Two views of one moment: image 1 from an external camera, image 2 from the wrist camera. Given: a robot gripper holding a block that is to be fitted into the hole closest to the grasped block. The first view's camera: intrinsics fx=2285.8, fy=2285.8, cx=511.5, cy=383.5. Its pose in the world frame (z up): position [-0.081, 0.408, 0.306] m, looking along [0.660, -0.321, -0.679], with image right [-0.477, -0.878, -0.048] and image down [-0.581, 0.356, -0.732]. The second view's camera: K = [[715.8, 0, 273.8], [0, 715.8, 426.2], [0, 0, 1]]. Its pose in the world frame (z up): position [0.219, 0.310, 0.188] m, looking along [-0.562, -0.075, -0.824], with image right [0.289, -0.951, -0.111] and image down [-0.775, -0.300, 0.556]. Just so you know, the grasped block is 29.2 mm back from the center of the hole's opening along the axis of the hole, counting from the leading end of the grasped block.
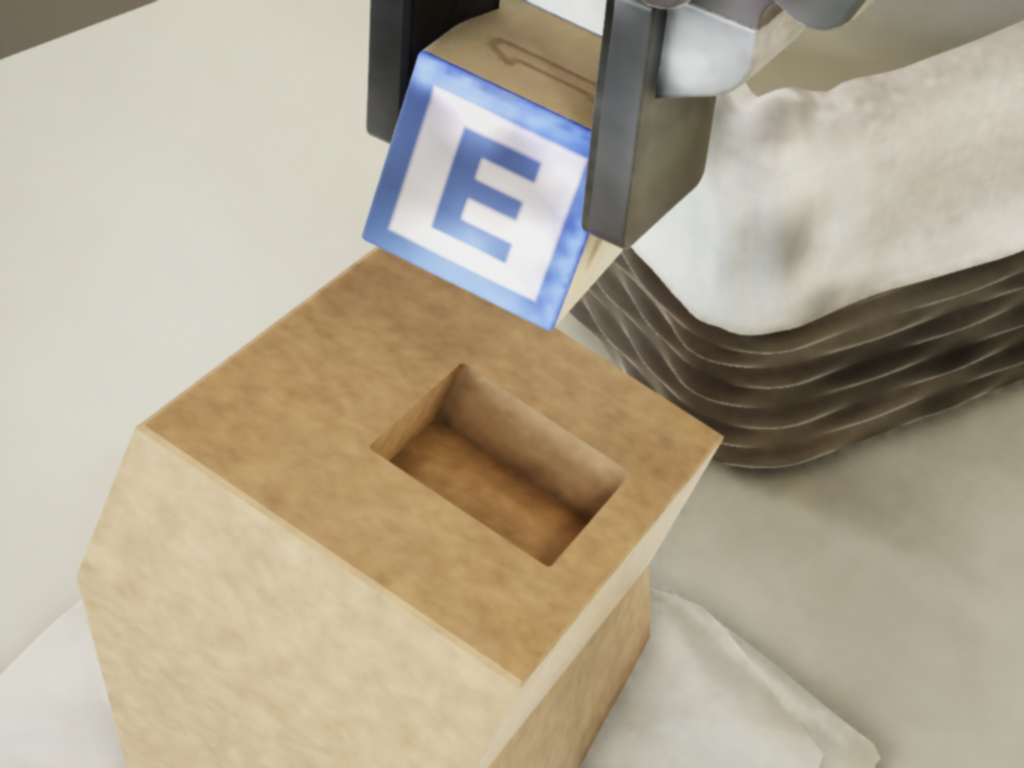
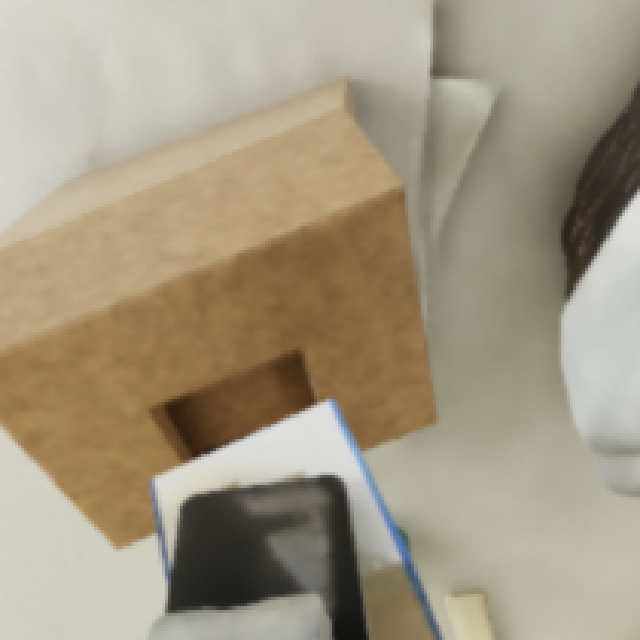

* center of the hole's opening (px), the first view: (503, 460)
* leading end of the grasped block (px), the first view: (494, 246)
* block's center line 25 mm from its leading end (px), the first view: (548, 95)
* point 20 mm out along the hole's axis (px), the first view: (556, 359)
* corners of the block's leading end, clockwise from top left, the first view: (358, 239), (443, 165), (622, 252), (550, 334)
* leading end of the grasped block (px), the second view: (273, 495)
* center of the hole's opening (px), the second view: (248, 427)
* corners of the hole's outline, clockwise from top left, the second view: (146, 409), (301, 347), (334, 443), (203, 495)
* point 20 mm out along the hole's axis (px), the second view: (274, 504)
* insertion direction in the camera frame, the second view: [-0.27, -0.72, 0.65]
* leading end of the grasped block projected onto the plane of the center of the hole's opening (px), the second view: (232, 374)
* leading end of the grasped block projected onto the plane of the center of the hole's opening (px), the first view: (421, 397)
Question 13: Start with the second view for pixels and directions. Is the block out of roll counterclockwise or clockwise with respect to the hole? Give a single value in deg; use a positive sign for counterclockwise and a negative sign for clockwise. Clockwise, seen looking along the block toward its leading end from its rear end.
3
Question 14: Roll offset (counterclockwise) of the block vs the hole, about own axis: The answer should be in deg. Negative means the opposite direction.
3
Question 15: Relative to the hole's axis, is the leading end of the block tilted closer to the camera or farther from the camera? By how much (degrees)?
farther, 6°
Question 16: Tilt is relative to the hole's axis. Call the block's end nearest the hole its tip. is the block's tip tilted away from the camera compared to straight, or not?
yes
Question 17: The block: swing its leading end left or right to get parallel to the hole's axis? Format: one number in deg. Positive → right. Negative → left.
0
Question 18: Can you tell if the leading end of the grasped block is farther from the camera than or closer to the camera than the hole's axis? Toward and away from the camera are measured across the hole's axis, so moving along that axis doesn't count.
closer
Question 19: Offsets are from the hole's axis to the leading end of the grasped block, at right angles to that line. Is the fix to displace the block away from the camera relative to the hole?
Yes
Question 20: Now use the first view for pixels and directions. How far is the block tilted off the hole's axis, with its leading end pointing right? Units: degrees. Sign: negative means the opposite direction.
6
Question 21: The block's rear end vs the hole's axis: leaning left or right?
left
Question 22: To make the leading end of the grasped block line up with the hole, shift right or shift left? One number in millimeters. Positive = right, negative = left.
15.1
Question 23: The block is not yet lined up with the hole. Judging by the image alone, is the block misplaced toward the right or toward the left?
Toward the left
